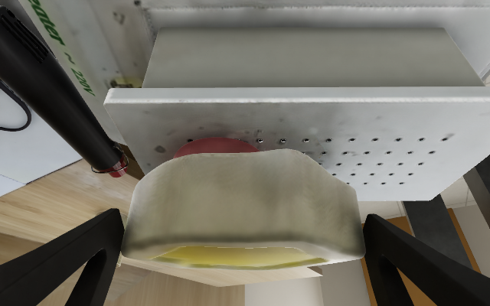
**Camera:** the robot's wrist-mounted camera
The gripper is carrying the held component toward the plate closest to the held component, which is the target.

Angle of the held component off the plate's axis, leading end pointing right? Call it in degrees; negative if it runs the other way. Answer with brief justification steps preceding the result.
Leading end at (244, 192)
20 mm back along its center line: (243, 237)
If it were straight, that would be at (244, 235)
The difference has a component of 1.4 px left
At about 2.37 px/mm, that's 1.4 / 2.37 = 0.6 mm
Its back end leans asin(0.6 / 20) = 2° that way, so its leading end points right
So: 2
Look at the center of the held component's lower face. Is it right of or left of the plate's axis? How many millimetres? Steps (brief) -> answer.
Leading end at (244, 192), plate at (308, 164)
Gap along the axis ≈ 15.1 mm
Pushed straight on, it lands at (243, 164)
Its miss has a component of 64.6 px left
Scale that way ≈ 2.07 px/mm
Offset = 64.6 / 2.07 = 31.2 mm
So: 31.2 mm left
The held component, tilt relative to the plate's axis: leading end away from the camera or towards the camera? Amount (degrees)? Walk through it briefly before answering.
Leading end at (244, 192)
20 mm back along its center line: (243, 237)
If it were straight, that would be at (244, 235)
The difference has a component of 1.8 px away from the camera
At about 0.82 px/mm, that's 1.8 / 0.82 = 2.2 mm
Its back end leans asin(2.2 / 20) = 6° that way, so its leading end points towards the camera
So: 6 degrees towards
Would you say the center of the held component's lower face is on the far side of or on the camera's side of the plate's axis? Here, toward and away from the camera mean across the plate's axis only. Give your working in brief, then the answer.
Leading end at (244, 192), plate at (308, 164)
Gap along the axis ≈ 15.1 mm
Pushed straight on, it lands at (243, 164)
Its miss has a component of 5.5 px towards the camera
Scale that way ≈ 1.08 px/mm
Offset = 5.5 / 1.08 = 5.1 mm
So: Camera's side
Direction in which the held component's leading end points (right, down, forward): [0.01, -0.88, 0.47]
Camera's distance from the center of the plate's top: 14.0 cm
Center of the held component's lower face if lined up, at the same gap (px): (313, 192)
